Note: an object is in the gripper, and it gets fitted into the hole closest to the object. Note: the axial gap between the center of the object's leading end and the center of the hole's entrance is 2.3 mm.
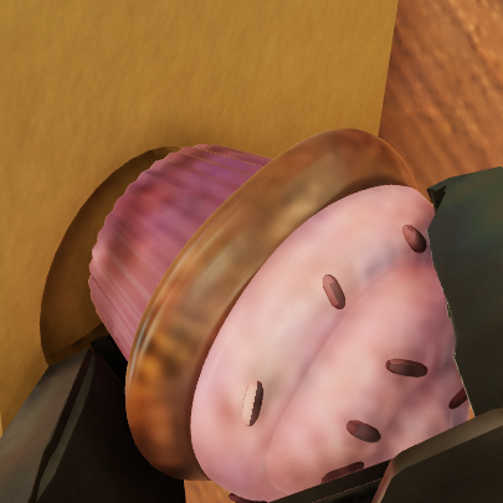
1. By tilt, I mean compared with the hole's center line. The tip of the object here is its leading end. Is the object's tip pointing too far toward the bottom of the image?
No
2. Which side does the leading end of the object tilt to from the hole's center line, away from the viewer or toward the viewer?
away
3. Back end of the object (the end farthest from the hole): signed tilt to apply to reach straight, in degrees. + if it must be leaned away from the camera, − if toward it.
1.6°
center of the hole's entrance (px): [139, 272]
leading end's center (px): [166, 234]
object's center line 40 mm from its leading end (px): [378, 387]
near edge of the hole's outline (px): [62, 237]
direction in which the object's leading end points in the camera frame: [-0.70, -0.48, 0.53]
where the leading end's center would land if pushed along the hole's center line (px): [154, 229]
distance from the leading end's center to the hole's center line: 7.0 mm
